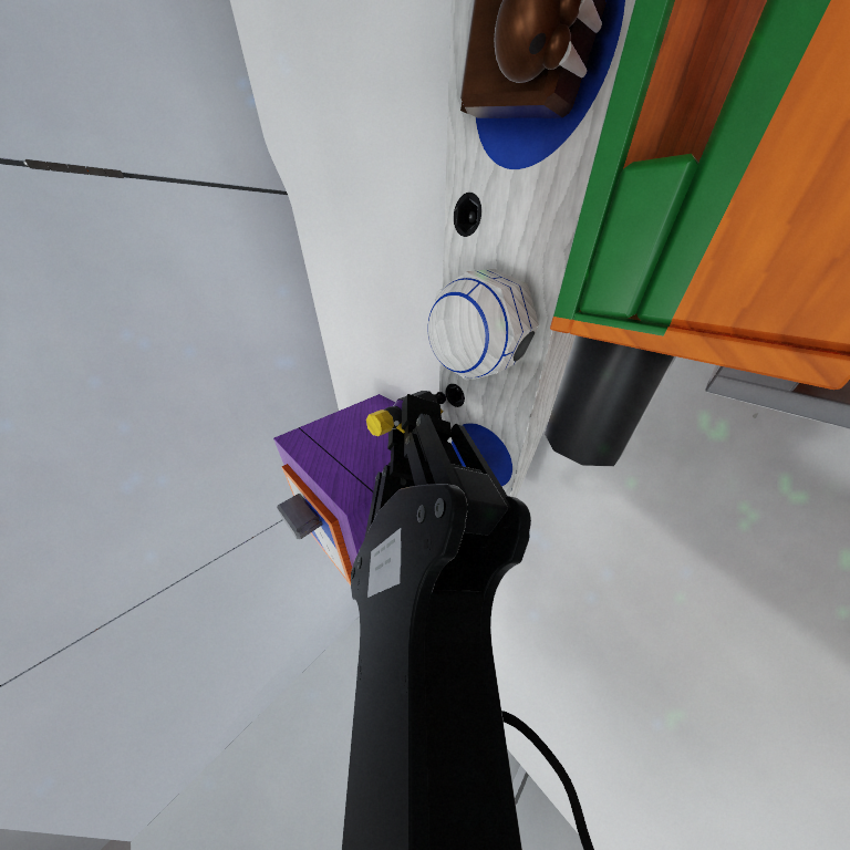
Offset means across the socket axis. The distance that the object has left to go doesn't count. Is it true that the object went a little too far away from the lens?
Yes

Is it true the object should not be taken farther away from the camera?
Yes

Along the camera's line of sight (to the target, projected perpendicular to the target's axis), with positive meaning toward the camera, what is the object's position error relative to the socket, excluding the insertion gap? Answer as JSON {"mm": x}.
{"mm": -8}

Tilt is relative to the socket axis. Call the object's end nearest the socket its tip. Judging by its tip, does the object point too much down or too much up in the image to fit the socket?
down

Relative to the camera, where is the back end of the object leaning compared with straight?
Toward the camera
